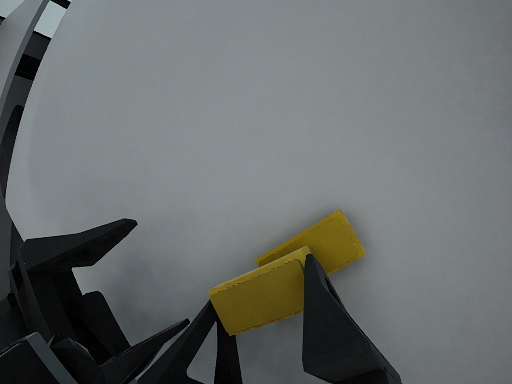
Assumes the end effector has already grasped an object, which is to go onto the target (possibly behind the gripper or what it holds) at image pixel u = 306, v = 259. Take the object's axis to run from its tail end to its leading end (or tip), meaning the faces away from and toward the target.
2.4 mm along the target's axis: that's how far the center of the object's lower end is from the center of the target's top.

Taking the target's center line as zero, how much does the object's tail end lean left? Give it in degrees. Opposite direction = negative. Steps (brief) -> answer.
Leading end at (272, 288)
20 mm back along its center line: (261, 299)
If it were straight, that would be at (261, 298)
The difference has a component of 0.2 px right
At about 1.71 px/mm, that's 0.2 / 1.71 = 0.1 mm
Its tail end leans asin(0.1 / 20) = 0° that way
Answer: 0

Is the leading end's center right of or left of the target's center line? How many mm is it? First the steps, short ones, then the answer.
Leading end at (272, 288), target at (306, 259)
Gap along the axis ≈ 2.4 mm
Pushed straight on, it lands at (273, 287)
Its miss has a component of 32.1 px left
Scale that way ≈ 1.58 px/mm
Offset = 32.1 / 1.58 = 20.3 mm
Answer: left, 20.3 mm

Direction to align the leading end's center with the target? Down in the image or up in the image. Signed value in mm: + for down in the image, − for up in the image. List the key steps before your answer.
Leading end at (272, 288), target at (306, 259)
Gap along the axis ≈ 2.4 mm
Pushed straight on, it lands at (273, 287)
Its miss has a component of 30.0 px down in the image
Scale that way ≈ 1.56 px/mm
Offset = 30.0 / 1.56 = 19.2 mm
Answer: -19.2

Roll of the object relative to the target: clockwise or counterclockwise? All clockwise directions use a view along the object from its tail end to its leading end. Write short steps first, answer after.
Across its leading end, its midline runs from (261, 266) to (283, 310)
Matched to the target, that would run from (260, 266) to (285, 309)
So it's rolled about 4° clockwise
Answer: clockwise

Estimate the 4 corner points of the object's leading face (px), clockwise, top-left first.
(221, 283), (307, 245), (330, 291), (242, 324)

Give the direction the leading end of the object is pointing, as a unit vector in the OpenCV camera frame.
[0.36, 0.05, 0.93]

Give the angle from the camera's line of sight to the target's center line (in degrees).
15 degrees
